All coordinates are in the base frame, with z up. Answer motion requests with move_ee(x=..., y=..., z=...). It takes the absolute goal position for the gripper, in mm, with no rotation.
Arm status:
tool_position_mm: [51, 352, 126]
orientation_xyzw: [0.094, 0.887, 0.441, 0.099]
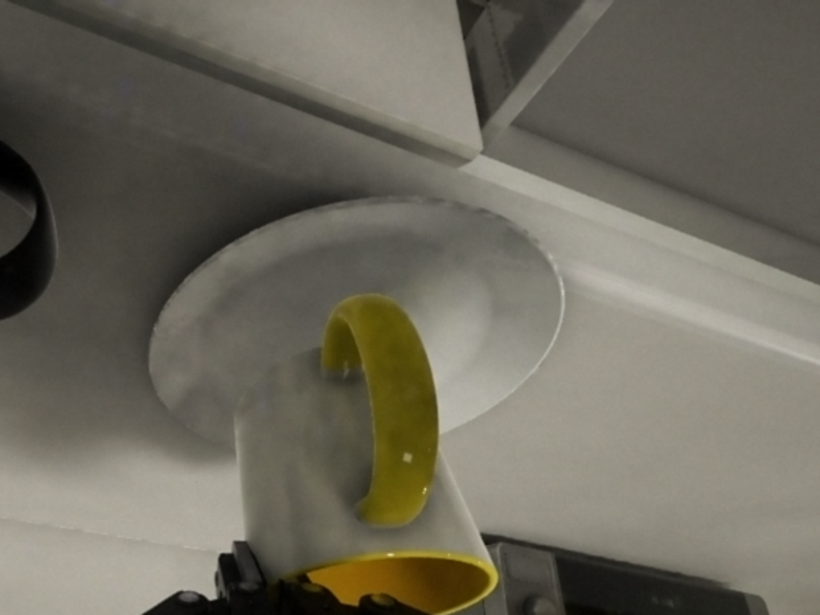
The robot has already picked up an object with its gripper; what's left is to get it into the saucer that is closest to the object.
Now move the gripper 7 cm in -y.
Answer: move_ee(x=51, y=282, z=126)

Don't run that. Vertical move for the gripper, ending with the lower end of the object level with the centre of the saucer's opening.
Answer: move_ee(x=51, y=352, z=98)
